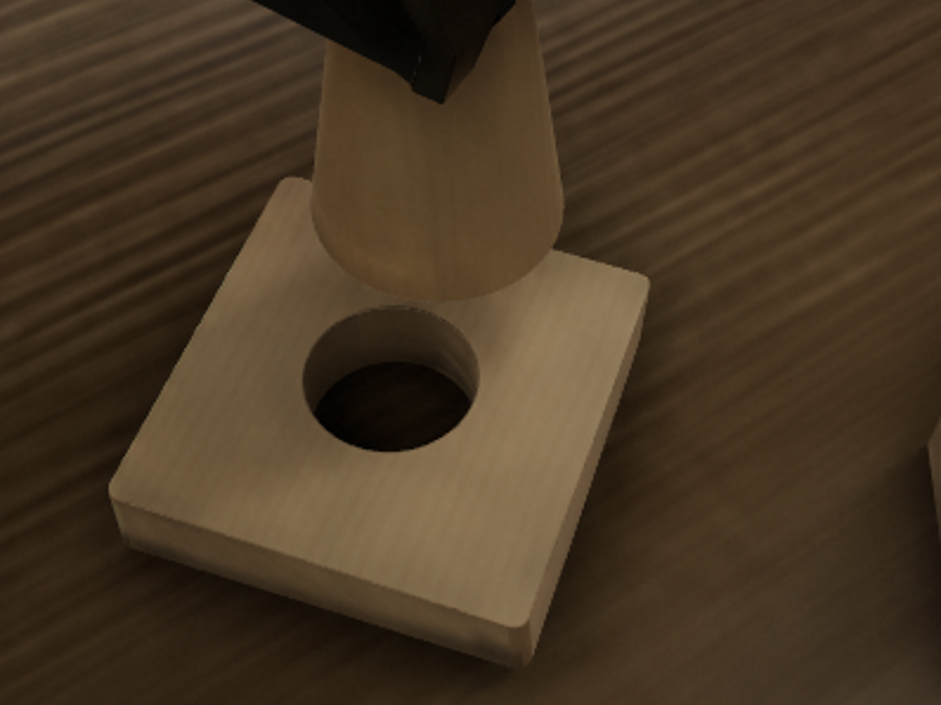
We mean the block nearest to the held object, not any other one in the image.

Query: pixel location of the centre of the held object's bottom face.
(438, 204)

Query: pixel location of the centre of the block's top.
(393, 380)

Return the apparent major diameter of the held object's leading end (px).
252 px

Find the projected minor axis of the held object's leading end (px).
192 px

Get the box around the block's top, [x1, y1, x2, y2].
[95, 172, 654, 632]

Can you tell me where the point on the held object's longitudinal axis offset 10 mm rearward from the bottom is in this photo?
(436, 130)

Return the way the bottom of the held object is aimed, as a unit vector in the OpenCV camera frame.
[-0.06, 0.51, 0.86]

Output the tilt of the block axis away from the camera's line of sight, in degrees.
35 degrees

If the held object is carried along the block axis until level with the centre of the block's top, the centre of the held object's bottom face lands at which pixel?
(440, 308)

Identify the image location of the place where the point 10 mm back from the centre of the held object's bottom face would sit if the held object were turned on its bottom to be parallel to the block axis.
(436, 129)

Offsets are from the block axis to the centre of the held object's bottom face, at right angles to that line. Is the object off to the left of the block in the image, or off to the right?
It's off to the right.

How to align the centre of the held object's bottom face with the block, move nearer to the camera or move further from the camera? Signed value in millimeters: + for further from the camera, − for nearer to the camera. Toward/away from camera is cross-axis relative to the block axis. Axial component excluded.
-9

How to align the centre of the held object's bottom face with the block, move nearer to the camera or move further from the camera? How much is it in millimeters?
Nearer, 9 mm
